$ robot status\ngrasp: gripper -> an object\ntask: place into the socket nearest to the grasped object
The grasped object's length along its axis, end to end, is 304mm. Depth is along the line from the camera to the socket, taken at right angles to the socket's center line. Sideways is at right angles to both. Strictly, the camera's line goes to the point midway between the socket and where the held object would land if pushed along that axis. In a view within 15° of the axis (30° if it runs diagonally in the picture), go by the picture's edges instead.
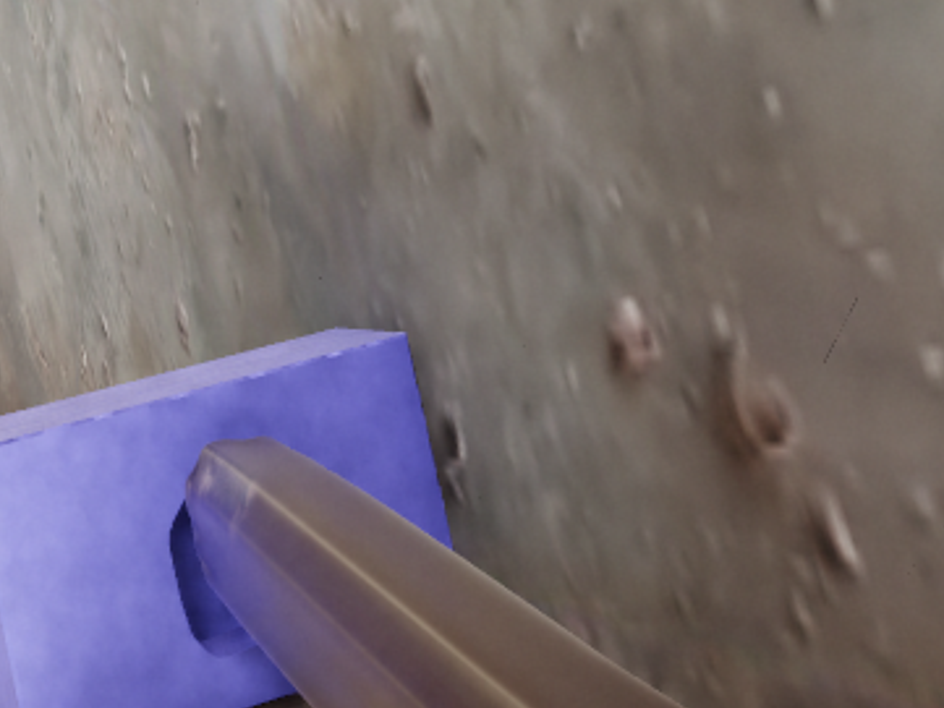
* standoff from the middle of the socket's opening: 2.1 mm
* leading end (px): (247, 514)
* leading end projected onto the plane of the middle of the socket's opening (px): (243, 513)
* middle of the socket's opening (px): (235, 563)
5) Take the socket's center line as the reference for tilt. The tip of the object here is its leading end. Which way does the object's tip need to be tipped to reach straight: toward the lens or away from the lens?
Toward the lens, by 8°.
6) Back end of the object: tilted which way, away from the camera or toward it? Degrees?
Toward the camera, 8°
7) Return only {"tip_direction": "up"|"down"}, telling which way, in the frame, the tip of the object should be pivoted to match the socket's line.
{"tip_direction": "down"}
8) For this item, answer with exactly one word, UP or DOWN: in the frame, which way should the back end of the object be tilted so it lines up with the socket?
UP
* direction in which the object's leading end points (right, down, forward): [-0.17, 0.09, 0.98]
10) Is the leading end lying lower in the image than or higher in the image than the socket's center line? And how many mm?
higher, 8.8 mm
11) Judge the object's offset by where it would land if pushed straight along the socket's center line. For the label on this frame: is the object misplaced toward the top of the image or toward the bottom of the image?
Top
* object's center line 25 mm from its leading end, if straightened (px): (298, 532)
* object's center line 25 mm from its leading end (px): (274, 538)
